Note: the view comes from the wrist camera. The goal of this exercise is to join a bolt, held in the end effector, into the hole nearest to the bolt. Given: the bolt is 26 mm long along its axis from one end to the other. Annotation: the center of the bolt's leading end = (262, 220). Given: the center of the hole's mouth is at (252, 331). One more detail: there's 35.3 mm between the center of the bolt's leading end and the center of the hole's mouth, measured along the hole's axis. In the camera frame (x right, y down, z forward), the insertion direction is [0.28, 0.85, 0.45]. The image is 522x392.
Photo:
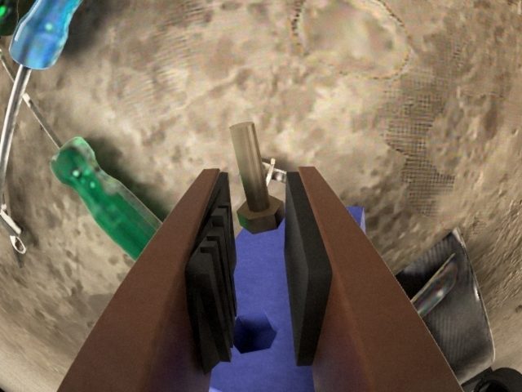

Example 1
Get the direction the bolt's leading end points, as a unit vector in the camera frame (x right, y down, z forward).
[0.19, 0.87, 0.46]
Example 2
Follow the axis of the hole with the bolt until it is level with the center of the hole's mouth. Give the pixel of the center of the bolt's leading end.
(290, 301)
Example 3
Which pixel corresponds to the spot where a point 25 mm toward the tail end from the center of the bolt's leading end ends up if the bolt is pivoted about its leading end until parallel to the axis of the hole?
(232, 131)
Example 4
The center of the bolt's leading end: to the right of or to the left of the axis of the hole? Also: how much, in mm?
right, 16 mm
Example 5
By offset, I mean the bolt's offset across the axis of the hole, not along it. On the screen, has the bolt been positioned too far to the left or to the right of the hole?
It has been positioned too far to the right.
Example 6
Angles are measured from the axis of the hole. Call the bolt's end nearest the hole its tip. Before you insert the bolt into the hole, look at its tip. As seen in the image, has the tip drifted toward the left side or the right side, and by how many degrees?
The left side, 4.9 degrees
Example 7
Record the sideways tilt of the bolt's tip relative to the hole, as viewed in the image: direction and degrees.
Left, 4.9°
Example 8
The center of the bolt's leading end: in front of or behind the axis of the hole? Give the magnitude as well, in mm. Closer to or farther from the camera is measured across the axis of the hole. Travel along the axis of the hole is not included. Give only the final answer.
behind, 5 mm
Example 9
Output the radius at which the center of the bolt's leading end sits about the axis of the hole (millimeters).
17 mm
